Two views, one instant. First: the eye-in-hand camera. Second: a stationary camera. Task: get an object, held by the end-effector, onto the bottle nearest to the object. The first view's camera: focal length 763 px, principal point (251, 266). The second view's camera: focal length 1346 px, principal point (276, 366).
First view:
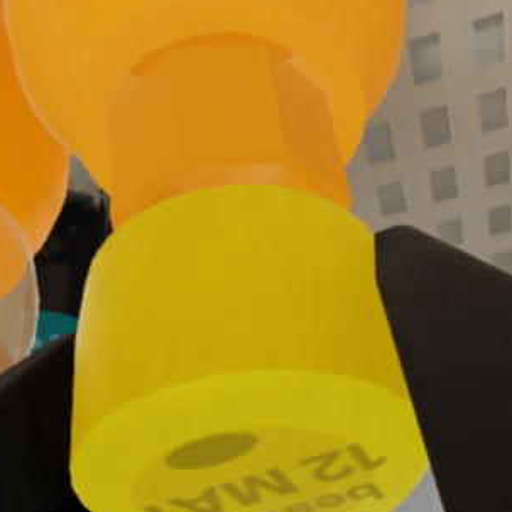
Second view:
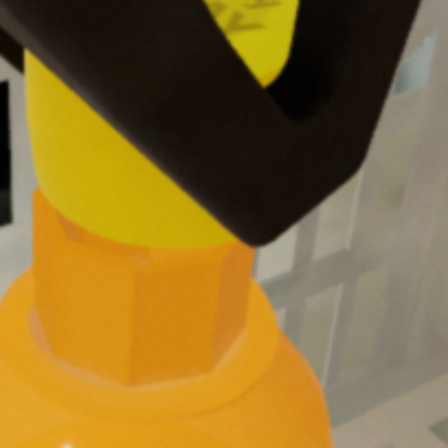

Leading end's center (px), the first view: (238, 297)
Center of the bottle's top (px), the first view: (232, 241)
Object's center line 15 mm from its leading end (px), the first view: (251, 443)
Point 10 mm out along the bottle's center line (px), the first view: (242, 329)
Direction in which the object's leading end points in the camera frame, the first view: [-0.08, -0.73, 0.67]
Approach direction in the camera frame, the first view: [-0.10, -0.77, 0.63]
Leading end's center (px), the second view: (172, 162)
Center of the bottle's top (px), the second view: (146, 203)
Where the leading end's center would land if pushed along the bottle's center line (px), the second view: (170, 200)
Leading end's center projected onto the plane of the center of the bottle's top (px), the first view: (233, 259)
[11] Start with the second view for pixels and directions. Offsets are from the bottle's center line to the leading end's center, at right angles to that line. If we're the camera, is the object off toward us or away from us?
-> away from us
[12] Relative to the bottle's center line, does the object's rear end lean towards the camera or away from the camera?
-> Towards
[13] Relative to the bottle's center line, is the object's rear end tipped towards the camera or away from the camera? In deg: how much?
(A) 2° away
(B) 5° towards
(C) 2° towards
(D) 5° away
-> C
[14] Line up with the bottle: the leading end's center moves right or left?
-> Left
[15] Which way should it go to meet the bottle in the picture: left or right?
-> Left
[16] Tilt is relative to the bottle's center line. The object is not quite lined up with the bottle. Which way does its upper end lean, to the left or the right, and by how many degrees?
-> To the left, 3°
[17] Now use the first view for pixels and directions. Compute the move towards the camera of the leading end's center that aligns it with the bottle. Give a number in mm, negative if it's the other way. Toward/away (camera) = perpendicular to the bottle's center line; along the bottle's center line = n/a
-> 2.6
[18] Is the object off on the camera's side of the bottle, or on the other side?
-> the other side
